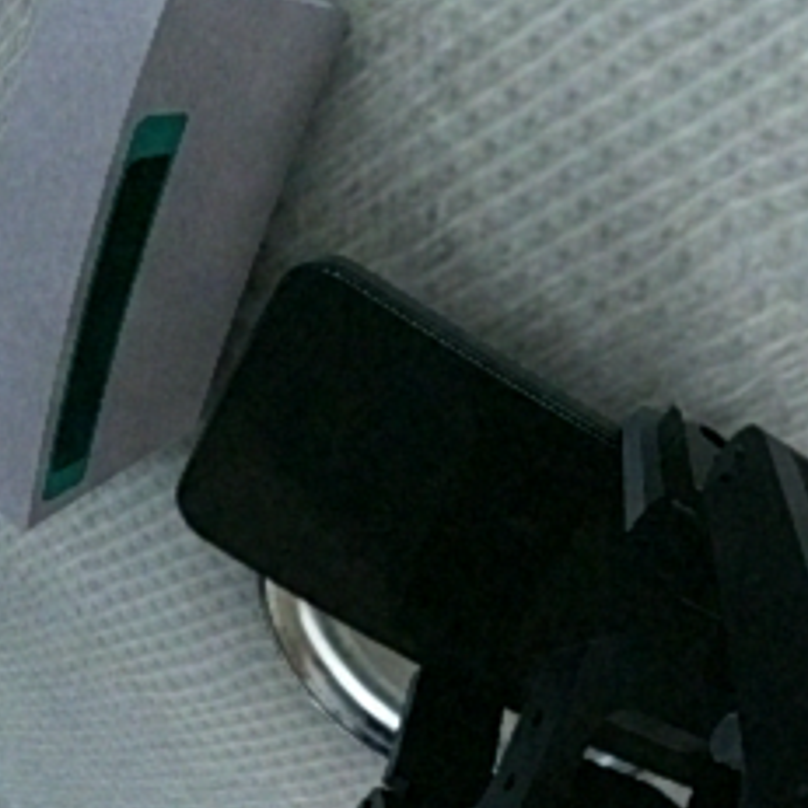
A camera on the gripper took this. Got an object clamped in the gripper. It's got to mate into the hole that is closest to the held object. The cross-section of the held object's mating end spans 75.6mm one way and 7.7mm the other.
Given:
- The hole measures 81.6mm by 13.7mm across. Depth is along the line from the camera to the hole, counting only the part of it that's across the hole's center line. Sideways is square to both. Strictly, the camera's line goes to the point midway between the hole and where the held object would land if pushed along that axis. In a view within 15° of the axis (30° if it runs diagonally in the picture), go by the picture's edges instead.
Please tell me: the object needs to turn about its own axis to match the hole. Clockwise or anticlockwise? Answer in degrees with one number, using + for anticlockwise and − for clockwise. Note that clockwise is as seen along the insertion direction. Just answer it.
-1
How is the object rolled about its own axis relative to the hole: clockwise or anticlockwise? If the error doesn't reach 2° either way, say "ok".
ok
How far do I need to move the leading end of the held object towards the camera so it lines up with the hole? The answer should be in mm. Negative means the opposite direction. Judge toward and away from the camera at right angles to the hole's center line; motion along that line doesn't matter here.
-1.9
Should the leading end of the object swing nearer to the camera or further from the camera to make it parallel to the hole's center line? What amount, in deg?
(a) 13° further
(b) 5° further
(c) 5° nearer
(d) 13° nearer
a
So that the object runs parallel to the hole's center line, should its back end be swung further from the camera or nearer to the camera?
nearer
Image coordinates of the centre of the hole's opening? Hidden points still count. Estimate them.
[101, 327]
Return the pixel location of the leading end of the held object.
[225, 387]
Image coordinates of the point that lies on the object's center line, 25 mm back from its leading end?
[330, 453]
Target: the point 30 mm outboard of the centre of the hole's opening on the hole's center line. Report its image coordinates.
[205, 400]
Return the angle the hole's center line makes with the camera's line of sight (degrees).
61
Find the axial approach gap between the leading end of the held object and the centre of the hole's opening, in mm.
32.9
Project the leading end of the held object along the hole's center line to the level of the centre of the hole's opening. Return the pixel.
[109, 306]
